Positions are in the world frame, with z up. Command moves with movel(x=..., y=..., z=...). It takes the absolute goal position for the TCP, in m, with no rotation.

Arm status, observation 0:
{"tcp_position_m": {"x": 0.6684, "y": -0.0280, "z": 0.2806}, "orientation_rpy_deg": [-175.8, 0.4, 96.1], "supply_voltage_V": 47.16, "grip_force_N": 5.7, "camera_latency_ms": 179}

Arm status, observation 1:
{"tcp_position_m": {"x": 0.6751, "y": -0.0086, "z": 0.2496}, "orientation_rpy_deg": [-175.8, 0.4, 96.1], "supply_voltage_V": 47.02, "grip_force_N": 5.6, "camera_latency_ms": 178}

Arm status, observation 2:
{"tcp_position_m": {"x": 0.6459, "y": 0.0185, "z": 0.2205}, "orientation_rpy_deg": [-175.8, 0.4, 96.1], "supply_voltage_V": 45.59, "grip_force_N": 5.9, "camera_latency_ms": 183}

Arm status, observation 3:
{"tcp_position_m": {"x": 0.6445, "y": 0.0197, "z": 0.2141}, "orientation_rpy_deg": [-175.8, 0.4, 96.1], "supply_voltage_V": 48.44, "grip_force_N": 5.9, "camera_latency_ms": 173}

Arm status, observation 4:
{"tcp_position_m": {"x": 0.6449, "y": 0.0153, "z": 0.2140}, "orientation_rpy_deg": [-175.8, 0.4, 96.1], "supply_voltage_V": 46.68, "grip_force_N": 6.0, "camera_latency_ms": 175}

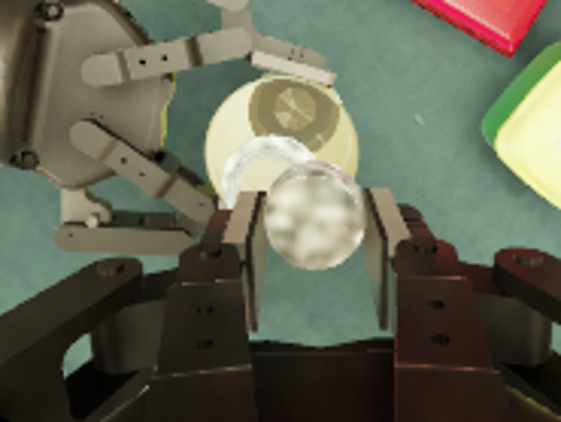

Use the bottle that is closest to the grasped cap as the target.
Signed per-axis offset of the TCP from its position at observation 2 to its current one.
{"x": -0.0010, "y": -0.0032, "z": -0.0065}

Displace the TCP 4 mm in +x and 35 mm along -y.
movel(x=0.6489, y=-0.0197, z=0.2140)
